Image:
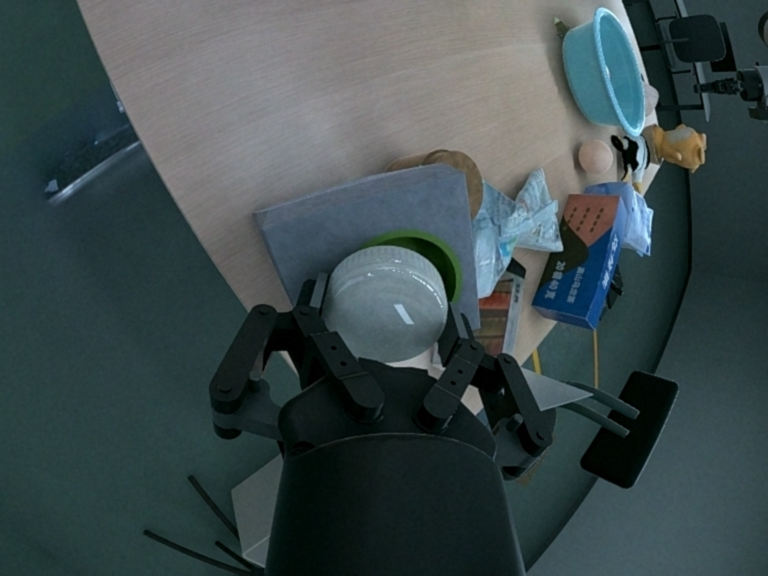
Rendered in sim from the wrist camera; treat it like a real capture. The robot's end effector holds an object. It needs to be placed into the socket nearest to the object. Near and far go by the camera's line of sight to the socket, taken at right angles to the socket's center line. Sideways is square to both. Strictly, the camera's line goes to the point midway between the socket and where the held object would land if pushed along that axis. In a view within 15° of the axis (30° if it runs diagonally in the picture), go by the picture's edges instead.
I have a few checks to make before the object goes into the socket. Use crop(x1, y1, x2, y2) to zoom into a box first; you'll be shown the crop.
crop(230, 190, 490, 450)
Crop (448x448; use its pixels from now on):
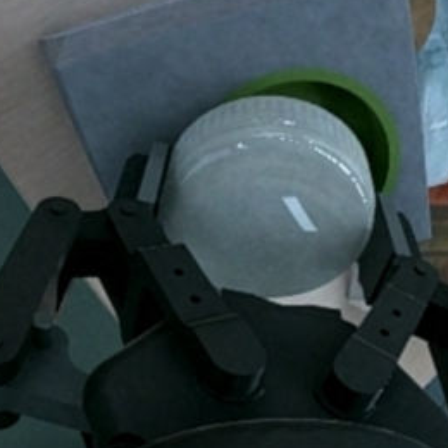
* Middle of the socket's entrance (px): (295, 175)
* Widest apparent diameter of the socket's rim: 201 px
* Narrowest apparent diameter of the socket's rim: 169 px
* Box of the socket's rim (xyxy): [194, 80, 389, 256]
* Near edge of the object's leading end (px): (228, 101)
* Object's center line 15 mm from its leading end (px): (268, 211)
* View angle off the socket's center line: 33°
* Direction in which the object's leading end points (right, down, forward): [0.01, -0.57, 0.82]
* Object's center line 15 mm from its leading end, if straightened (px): (277, 207)
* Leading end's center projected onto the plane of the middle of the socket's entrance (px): (262, 170)
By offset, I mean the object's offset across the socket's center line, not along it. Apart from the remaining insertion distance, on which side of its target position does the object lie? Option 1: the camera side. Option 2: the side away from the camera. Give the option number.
1
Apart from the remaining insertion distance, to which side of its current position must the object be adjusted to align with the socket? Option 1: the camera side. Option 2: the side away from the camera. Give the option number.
2
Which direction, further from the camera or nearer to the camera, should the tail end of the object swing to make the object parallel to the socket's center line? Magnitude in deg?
0°
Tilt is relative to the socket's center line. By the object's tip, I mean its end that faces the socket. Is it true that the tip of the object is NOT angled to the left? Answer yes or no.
yes
